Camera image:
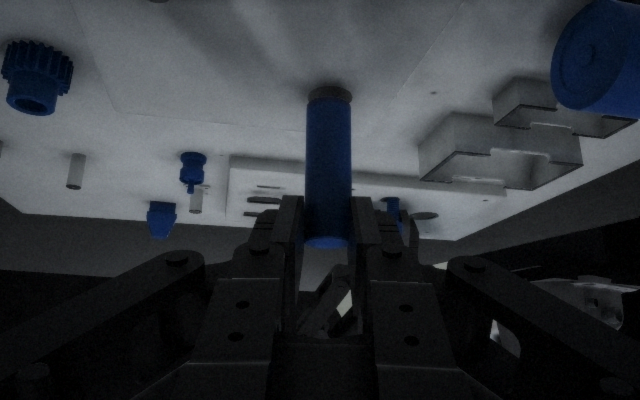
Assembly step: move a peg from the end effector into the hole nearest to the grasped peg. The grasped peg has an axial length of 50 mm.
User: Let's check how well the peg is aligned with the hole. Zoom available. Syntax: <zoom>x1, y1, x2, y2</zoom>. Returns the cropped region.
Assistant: <zoom>230, 40, 480, 290</zoom>
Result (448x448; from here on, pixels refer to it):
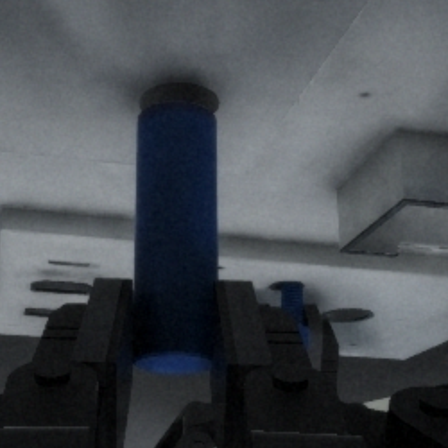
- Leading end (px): [176, 119]
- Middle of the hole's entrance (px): [179, 104]
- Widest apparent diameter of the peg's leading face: 79 px
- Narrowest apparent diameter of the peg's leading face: 39 px
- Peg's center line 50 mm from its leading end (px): [174, 363]
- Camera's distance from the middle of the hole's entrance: 18.4 cm
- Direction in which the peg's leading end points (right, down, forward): [0.02, -0.95, 0.30]
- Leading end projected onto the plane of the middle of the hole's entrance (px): [177, 89]

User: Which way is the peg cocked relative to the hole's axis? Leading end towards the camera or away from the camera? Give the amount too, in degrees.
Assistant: 0°

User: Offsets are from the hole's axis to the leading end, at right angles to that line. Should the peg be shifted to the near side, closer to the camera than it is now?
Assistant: No

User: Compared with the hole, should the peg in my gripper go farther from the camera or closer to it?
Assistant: It should go farther from the camera.
